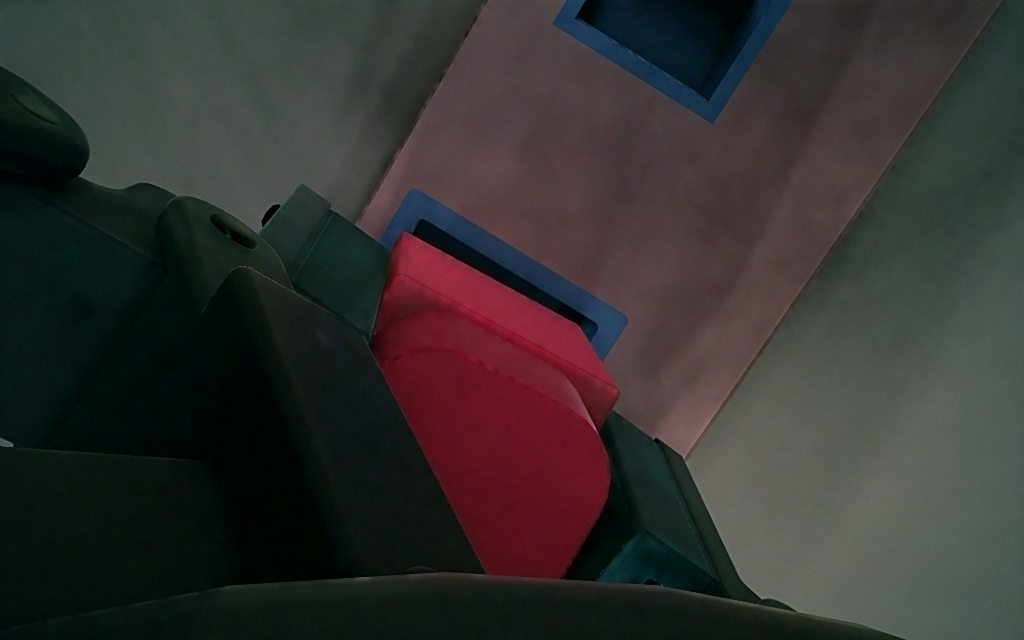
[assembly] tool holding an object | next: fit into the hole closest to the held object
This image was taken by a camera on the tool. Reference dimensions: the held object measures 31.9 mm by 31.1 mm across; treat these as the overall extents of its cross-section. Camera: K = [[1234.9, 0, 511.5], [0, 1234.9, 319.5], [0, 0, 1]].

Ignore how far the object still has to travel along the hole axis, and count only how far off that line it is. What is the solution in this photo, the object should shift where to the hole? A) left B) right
B
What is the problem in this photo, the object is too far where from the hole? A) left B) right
A
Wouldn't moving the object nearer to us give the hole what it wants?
Yes
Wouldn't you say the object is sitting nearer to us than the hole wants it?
No
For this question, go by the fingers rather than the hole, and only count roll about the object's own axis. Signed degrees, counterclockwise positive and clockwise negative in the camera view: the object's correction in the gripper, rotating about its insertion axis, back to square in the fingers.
-7°
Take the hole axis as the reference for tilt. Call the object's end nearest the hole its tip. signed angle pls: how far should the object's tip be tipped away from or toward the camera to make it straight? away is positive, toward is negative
-6°
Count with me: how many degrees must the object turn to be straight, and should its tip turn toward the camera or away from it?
6 degrees, toward the camera.
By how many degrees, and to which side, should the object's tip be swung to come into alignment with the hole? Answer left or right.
6 degrees, right
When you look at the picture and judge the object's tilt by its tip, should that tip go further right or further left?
The tip should go further right.
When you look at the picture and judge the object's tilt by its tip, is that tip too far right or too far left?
The tip is too far left.
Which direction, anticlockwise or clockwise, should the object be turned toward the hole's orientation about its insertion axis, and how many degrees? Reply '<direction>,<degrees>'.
clockwise,2
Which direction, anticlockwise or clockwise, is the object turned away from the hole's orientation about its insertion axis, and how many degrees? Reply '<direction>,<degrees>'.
anticlockwise,2
